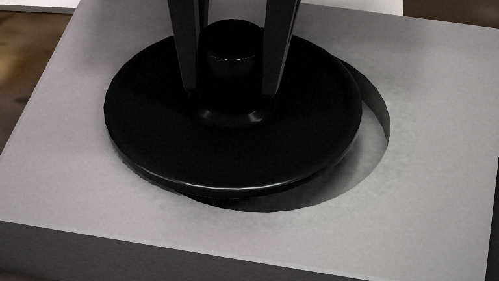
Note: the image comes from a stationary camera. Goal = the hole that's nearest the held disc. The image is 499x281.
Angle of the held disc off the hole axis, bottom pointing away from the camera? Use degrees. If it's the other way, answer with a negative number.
-1
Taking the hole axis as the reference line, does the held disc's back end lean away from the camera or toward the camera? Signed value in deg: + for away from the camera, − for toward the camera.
1
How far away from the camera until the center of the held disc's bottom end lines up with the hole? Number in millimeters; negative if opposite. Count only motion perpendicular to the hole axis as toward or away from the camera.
-3.2
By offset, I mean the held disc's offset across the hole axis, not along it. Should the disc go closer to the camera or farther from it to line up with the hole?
Closer
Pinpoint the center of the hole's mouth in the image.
(259, 120)
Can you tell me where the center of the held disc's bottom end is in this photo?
(233, 110)
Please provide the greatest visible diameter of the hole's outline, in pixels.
261
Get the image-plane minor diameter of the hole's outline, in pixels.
172
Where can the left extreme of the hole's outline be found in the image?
(129, 118)
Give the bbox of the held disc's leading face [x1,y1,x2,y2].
[105, 33, 361, 199]
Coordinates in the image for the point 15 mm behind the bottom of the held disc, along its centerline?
(232, 70)
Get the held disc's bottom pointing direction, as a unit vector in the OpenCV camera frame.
[0.00, 0.75, 0.66]
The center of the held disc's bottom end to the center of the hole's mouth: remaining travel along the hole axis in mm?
0.7 mm
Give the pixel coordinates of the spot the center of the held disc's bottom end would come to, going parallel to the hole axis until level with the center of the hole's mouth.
(233, 112)
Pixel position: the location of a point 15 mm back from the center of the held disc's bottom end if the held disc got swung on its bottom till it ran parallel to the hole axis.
(233, 71)
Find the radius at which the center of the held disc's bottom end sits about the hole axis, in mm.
8.6
